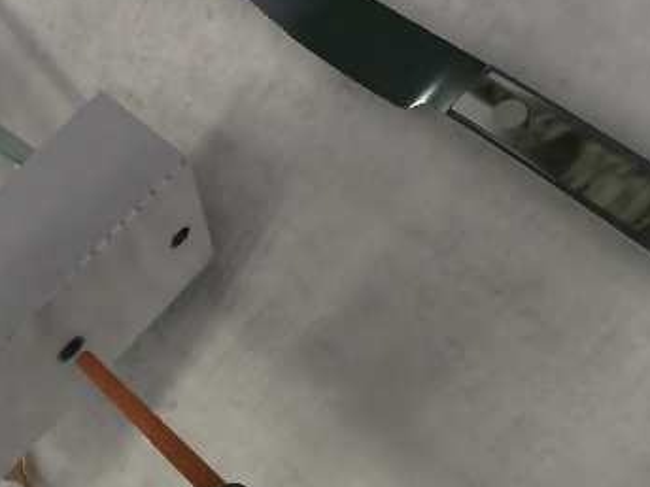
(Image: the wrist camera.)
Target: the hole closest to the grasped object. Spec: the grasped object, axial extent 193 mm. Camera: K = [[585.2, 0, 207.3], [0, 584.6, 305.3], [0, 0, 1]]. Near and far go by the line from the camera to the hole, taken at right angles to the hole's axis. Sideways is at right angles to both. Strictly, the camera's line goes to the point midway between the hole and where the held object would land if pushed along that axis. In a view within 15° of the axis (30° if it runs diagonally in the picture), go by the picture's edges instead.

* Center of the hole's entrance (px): (71, 349)
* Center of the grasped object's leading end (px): (81, 356)
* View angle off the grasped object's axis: 67°
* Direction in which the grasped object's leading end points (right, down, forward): [-0.72, -0.63, 0.29]
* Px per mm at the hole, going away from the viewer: 1.5

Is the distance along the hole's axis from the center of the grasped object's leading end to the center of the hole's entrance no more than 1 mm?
No
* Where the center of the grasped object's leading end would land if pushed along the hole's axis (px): (70, 344)

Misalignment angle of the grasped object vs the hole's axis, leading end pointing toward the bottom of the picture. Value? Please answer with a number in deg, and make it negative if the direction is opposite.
-1

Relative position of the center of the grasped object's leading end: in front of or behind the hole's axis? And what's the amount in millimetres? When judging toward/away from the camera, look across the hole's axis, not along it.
In front, 3 mm

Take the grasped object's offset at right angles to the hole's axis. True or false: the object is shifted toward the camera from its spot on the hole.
True
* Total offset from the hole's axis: 3 mm
